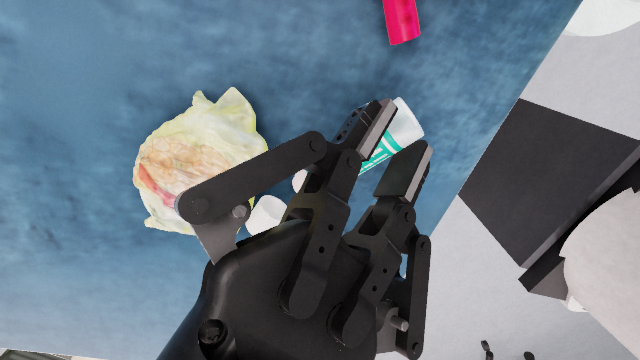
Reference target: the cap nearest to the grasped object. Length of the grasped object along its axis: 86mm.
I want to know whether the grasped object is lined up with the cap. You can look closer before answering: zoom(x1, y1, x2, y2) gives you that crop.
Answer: zoom(240, 160, 340, 260)
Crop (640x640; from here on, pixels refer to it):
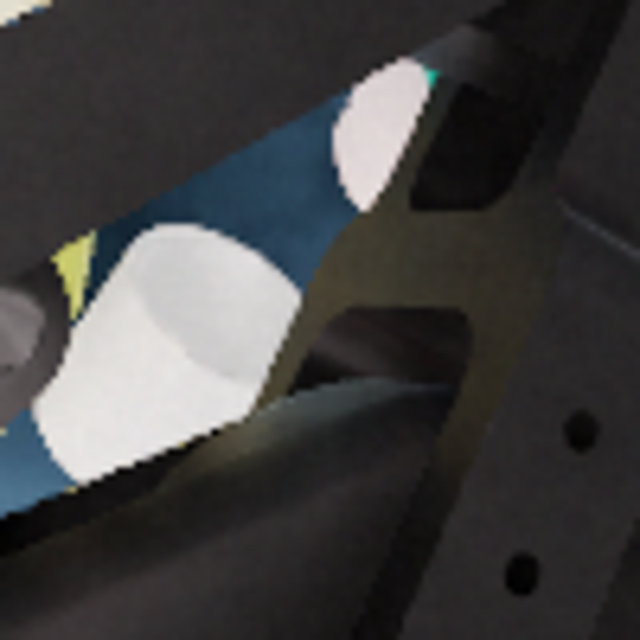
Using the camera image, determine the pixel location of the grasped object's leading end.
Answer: (395, 180)
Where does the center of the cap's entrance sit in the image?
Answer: (228, 304)
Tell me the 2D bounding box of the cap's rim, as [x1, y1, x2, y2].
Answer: [142, 234, 310, 378]
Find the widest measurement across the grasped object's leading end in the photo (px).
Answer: 173
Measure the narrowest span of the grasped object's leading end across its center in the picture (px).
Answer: 92
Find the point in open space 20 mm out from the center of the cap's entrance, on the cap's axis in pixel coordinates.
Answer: (320, 186)
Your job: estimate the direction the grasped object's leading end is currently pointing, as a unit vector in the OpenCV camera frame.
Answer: [-0.74, 0.48, 0.47]
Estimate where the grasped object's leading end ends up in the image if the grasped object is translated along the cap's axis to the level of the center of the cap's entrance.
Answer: (260, 349)
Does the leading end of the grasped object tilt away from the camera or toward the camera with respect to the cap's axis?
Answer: away
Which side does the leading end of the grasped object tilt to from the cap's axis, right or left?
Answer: left
